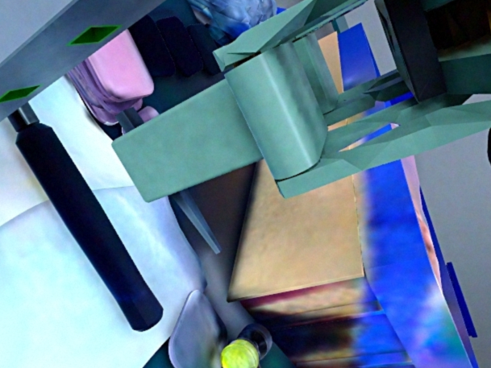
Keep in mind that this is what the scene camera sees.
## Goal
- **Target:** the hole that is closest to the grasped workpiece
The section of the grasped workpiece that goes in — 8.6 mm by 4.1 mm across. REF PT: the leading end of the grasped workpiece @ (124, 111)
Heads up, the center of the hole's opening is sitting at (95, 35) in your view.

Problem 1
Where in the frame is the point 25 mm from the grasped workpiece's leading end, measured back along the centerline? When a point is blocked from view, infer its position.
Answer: (165, 172)
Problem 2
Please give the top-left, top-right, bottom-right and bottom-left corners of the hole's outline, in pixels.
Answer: (69, 44), (91, 27), (118, 26), (98, 41)
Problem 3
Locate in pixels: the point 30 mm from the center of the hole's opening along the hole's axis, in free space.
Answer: (142, 120)
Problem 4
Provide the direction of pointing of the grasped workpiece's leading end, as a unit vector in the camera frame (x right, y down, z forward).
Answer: [-0.53, -0.81, -0.23]
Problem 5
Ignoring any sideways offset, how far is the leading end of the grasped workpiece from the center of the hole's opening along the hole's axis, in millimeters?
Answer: 24 mm
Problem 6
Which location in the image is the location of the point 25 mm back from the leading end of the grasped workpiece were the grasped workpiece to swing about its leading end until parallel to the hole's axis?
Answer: (159, 175)
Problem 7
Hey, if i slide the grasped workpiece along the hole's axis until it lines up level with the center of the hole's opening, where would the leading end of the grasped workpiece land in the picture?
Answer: (85, 42)
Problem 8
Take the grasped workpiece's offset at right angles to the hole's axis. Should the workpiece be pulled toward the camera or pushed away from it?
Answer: pulled
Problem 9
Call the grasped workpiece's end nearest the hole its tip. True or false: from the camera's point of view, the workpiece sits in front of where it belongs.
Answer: False
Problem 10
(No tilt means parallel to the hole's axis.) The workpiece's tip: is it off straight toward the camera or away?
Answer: Away, by 2.3°.
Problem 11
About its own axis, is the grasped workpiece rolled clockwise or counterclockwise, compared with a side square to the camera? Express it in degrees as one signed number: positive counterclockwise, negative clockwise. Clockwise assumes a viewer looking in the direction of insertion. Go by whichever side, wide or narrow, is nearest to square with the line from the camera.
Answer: +28.3
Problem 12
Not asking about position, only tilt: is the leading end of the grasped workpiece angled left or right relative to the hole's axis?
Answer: Left
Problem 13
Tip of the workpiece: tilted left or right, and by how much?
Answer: Left by 5.2°
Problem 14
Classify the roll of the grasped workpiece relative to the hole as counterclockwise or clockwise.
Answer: Clockwise
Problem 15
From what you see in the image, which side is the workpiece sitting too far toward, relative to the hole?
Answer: The left
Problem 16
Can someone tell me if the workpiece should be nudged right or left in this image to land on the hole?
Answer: It should be nudged right.
